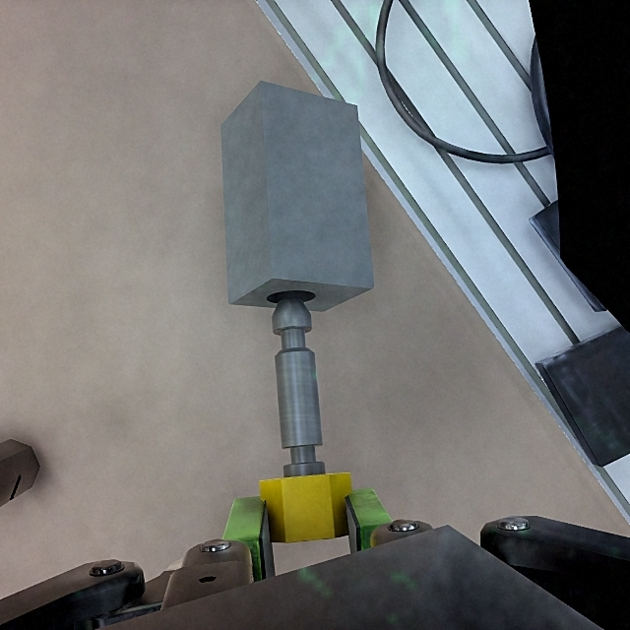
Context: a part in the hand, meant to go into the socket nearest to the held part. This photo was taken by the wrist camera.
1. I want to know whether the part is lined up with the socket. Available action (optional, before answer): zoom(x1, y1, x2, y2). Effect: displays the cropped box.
zoom(180, 250, 400, 470)
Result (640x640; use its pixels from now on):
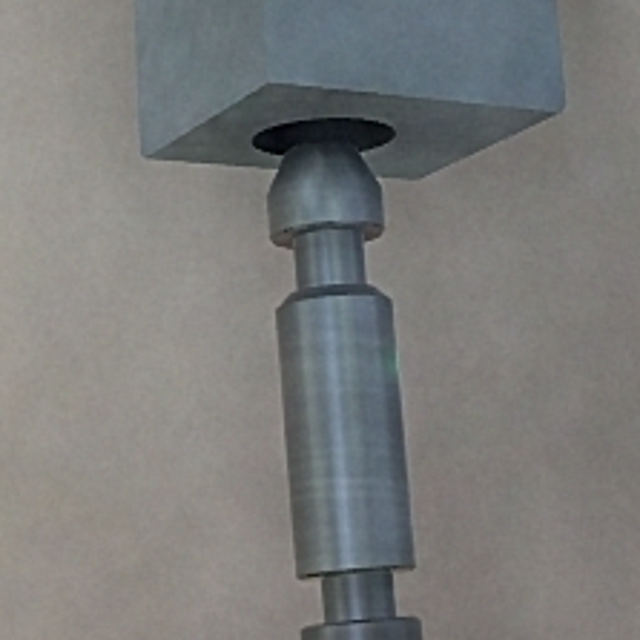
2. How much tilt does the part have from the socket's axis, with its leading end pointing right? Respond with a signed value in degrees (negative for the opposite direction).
-1.2
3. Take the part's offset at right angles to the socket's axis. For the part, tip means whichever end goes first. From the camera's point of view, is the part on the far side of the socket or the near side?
The near side
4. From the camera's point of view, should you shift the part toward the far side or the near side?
The far side
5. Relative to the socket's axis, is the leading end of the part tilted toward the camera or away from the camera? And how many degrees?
0.7 deg toward
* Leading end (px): [320, 148]
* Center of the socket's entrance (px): [323, 138]
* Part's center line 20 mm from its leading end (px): [339, 379]
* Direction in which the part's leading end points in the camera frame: [-0.09, -0.97, 0.23]
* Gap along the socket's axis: 1.6 mm
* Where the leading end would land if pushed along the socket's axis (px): [319, 130]
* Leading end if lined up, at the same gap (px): [324, 155]
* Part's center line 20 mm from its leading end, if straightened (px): [335, 379]
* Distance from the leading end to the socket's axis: 2.5 mm
